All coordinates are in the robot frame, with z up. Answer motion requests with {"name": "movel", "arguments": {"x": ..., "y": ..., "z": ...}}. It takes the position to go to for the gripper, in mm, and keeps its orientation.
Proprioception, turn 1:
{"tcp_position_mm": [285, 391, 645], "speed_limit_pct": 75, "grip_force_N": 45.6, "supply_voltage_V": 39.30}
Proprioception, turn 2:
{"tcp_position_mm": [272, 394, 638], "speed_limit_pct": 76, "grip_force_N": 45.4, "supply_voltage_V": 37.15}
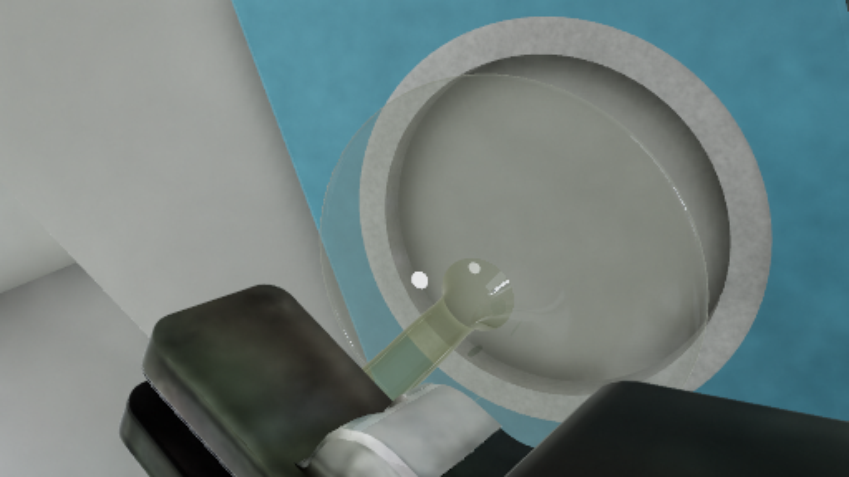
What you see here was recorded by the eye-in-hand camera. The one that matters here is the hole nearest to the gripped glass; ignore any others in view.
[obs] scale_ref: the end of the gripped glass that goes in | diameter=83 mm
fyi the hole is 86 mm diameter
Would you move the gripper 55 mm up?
{"name": "movel", "arguments": {"x": 272, "y": 394, "z": 693}}
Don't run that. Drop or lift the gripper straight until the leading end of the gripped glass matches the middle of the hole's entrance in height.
{"name": "movel", "arguments": {"x": 272, "y": 394, "z": 606}}
